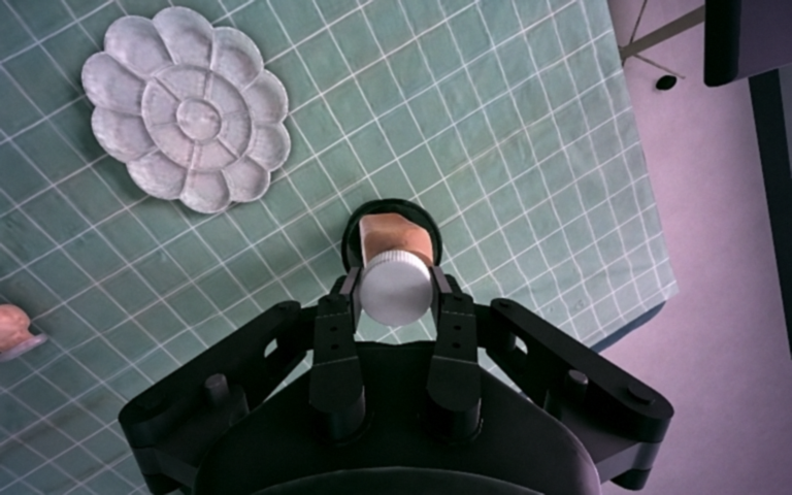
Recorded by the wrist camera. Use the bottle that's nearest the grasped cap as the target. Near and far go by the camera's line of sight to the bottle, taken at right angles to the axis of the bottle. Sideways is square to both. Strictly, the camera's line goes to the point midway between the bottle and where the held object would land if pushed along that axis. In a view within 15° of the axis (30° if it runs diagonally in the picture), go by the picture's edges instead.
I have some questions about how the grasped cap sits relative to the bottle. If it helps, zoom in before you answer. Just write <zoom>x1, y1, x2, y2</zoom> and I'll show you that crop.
<zoom>340, 220, 470, 350</zoom>
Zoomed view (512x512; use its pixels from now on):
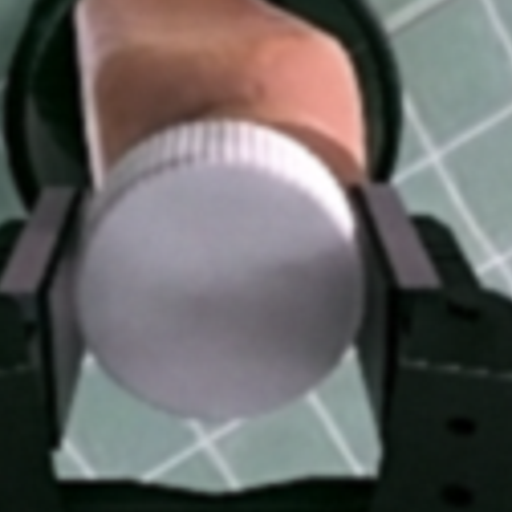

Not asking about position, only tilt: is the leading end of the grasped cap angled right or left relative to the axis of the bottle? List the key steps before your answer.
Leading end at (218,248)
10 mm back along its center line: (218,278)
If it were straight, that would be at (230,273)
The difference has a component of 12.6 px left
At about 7.09 px/mm, that's 12.6 / 7.09 = 1.8 mm
Its tail end leans asin(1.8 / 10) = 10° that way, so its leading end points right
So: right

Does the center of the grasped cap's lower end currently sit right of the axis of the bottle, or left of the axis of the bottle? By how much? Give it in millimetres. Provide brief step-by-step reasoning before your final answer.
Leading end at (218,248), bottle at (271,228)
Gap along the axis ≈ 6.5 mm
Pushed straight on, it lands at (212,234)
Its miss has a component of 54.8 px left
Scale that way ≈ 6.35 px/mm
Offset = 54.8 / 6.35 = 8.6 mm
So: left, 8.6 mm

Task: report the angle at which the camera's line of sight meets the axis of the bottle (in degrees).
23°

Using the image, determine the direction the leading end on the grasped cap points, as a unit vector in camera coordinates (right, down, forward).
[0.00, -0.29, 0.96]

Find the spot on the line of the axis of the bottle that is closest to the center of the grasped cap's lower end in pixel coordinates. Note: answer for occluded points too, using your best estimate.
(280,242)
